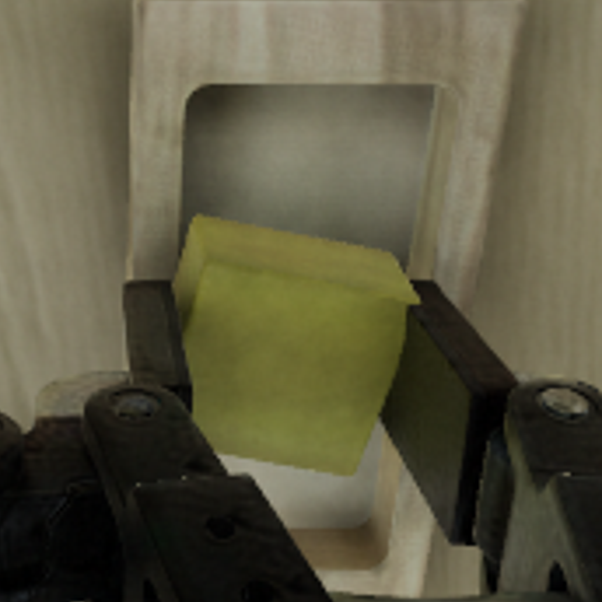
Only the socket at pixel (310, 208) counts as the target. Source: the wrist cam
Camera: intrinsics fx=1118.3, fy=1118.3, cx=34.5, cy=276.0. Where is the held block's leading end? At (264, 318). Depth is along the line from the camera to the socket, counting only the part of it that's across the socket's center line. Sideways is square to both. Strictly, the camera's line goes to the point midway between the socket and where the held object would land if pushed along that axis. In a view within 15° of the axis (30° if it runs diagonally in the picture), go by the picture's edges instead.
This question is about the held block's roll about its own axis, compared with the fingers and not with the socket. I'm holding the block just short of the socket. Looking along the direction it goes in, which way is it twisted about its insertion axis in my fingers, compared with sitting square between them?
Clockwise
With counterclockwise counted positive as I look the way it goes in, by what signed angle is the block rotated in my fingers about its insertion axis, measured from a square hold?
-12°
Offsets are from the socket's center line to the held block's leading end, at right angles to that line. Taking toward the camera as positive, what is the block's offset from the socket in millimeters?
-13 mm
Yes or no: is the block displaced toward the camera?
No
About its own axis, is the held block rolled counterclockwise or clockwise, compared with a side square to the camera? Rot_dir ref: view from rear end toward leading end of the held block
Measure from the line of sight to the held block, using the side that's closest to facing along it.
clockwise
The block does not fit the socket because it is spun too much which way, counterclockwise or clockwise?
clockwise
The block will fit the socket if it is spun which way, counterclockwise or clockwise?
counterclockwise
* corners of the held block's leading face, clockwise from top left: (192, 211), (394, 250), (330, 416), (144, 382)
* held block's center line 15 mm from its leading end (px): (281, 368)
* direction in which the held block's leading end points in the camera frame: [0.03, -0.44, 0.90]
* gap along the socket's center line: 3 mm
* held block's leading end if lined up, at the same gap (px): (314, 216)
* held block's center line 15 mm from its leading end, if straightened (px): (281, 367)
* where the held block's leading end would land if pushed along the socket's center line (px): (261, 309)
